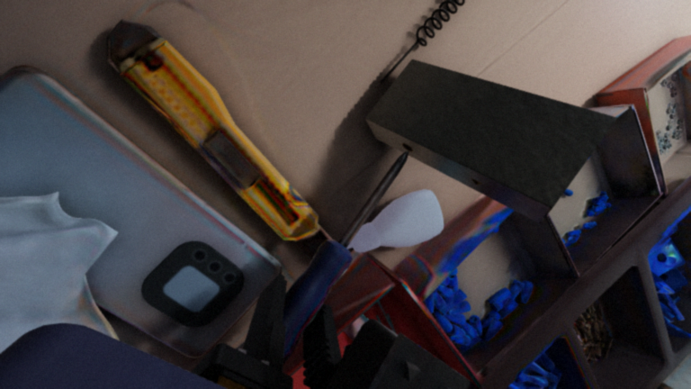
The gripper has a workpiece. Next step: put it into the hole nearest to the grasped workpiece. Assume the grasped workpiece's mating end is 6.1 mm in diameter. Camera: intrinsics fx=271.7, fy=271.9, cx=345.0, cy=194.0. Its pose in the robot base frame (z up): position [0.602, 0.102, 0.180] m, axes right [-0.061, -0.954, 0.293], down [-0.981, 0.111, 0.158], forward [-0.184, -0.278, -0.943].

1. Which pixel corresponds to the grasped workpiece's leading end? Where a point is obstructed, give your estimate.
(408, 150)

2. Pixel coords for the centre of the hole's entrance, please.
(407, 147)

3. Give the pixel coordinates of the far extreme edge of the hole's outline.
(406, 149)

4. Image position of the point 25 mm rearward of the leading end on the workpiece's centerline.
(385, 183)

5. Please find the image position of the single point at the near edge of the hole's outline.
(408, 145)

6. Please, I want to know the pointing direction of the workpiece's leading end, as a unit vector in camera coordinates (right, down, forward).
[0.58, -0.79, 0.19]

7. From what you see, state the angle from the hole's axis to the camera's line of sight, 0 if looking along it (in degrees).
71.2

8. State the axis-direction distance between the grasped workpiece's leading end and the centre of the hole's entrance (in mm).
2.3

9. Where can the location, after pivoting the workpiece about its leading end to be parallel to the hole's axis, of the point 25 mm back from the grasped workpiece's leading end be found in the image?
(382, 183)

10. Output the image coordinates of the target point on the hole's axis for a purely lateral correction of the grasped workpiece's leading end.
(405, 150)

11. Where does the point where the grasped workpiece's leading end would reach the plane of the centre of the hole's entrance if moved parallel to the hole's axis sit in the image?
(410, 147)

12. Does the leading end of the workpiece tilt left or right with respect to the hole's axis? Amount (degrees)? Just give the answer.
2.6° left

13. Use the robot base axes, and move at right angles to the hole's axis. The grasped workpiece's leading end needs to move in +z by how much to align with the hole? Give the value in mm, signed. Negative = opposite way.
-3.3

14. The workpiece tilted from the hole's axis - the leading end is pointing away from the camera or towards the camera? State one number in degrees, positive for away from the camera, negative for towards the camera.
7.5

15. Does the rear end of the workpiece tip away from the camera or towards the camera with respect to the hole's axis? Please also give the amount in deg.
7.5° towards

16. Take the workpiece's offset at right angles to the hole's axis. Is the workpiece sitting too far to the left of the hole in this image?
No

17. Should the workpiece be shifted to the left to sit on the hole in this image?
Yes

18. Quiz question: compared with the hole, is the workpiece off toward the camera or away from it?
Toward it

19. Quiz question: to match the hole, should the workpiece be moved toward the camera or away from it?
Away from it

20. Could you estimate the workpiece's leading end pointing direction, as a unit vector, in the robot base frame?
[0.71, -0.69, -0.14]
